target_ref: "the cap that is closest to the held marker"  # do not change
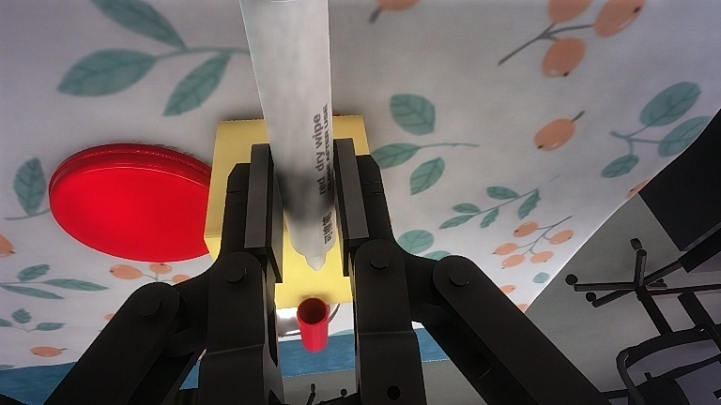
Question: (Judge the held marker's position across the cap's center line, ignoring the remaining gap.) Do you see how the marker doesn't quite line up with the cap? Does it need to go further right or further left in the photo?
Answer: It needs to go further left.

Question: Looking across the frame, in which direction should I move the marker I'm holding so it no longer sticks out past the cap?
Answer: To the left.

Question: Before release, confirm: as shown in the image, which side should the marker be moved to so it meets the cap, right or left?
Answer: Left

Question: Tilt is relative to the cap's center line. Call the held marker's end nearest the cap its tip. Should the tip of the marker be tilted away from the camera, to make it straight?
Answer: No

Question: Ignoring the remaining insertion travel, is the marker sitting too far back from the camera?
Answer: Yes.

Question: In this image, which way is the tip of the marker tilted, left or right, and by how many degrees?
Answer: Right, 2 degrees
